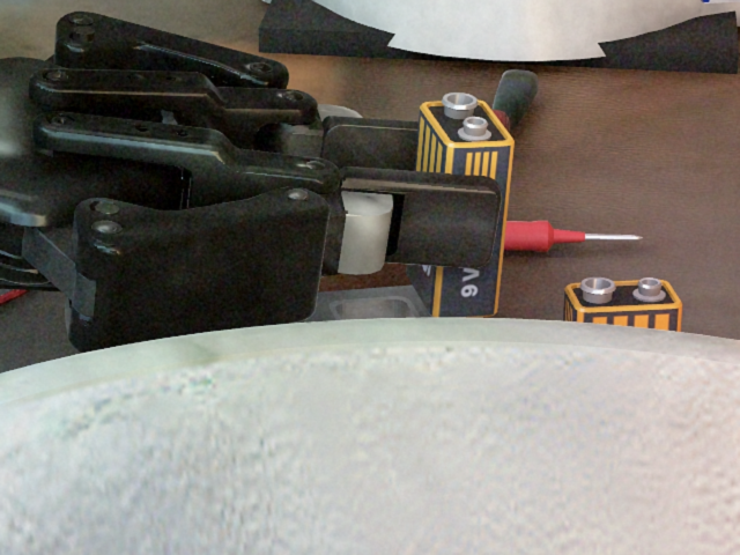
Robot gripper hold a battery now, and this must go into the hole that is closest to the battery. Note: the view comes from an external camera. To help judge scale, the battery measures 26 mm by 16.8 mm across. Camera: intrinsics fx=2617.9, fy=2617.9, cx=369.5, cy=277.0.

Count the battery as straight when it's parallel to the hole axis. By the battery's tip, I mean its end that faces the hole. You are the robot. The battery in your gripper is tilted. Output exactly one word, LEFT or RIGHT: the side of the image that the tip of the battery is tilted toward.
LEFT
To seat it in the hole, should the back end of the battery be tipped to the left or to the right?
left
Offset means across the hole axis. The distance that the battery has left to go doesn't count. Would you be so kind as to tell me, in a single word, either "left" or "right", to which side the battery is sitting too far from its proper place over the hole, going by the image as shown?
right
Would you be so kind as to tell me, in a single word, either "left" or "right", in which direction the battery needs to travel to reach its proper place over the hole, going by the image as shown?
left
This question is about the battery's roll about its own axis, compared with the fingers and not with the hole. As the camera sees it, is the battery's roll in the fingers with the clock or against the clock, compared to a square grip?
against the clock
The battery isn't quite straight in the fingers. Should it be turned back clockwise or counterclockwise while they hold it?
It should be turned back clockwise, 7 degrees.
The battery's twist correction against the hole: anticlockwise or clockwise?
The twist correction is clockwise.
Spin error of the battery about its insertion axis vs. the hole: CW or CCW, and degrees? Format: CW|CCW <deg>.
CCW 2
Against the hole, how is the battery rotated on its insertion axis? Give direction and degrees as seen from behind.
Anticlockwise 2°
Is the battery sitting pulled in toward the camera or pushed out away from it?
Pushed out away from the camera, 1 mm.
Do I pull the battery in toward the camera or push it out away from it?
Pull it in toward the camera, 1 mm.
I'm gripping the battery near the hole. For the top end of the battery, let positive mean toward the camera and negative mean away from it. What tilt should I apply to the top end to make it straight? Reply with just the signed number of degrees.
-4
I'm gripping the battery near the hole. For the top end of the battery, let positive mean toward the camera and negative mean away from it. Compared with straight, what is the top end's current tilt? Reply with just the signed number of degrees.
4
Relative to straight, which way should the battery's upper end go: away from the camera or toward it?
Its upper end should go away from the camera.
